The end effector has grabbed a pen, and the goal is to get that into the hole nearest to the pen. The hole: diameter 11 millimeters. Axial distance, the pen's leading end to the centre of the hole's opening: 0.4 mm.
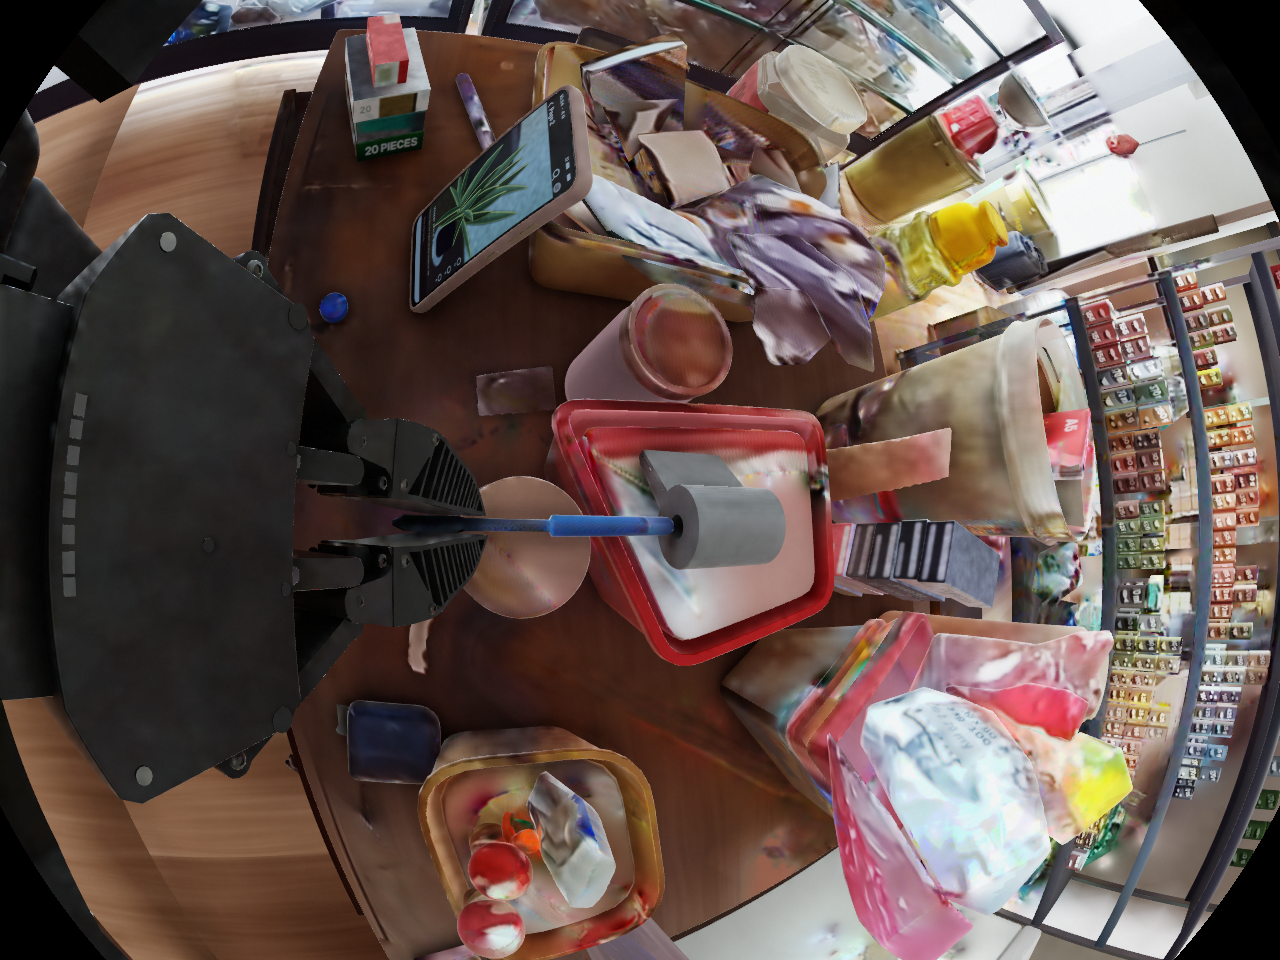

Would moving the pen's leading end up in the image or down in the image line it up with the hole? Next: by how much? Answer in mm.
0 mm

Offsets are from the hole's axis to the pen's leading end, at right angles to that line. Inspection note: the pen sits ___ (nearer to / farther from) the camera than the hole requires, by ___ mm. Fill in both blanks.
Farther from, 4 mm

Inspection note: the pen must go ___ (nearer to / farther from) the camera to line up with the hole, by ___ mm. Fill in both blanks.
Nearer to, 4 mm

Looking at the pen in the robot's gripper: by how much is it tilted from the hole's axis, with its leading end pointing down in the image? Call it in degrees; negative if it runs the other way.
0
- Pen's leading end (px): (671, 526)
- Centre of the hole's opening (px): (676, 527)
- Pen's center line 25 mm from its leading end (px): (618, 526)
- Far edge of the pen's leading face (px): (667, 526)
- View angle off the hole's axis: 60 degrees
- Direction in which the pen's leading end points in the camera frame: [0.91, 0.04, 0.41]
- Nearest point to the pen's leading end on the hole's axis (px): (675, 527)
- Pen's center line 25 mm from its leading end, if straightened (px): (618, 526)
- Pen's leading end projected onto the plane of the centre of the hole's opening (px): (672, 526)
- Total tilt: 1 degree
